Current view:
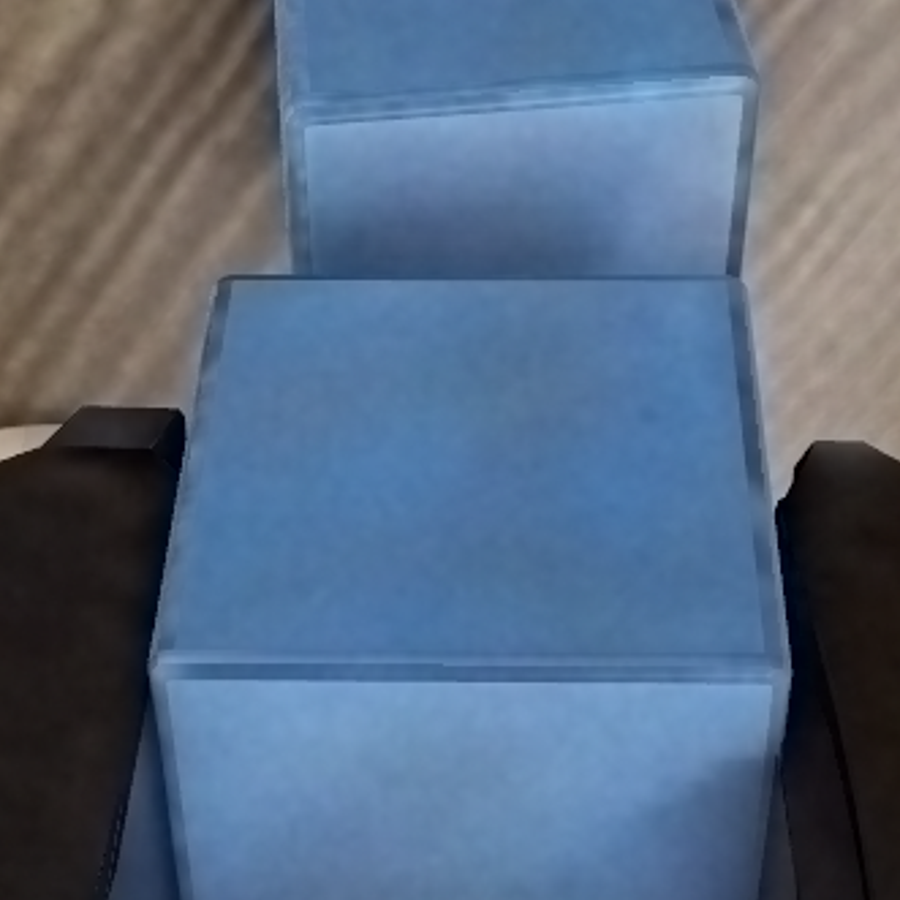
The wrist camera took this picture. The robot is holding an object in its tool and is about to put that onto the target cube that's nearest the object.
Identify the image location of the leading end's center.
(480, 458)

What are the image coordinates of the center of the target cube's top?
(522, 283)

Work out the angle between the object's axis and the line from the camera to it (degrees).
47°

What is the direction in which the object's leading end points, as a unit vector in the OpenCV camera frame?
[0.02, -0.57, 0.82]

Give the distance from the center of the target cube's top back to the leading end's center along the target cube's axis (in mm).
13 mm

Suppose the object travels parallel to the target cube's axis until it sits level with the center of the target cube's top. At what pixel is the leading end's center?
(460, 307)

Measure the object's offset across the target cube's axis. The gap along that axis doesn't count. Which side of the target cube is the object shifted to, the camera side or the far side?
The far side, 1 mm.

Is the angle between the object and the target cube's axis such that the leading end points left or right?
Right

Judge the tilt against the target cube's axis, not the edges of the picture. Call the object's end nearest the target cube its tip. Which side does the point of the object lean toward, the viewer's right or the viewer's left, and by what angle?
The viewer's right, 7°

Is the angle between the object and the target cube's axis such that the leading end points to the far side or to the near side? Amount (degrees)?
Far side, 1°

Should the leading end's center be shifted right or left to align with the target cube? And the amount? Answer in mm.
Right, 4 mm

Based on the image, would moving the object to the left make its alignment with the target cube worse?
Yes

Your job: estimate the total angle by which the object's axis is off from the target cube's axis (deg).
7°
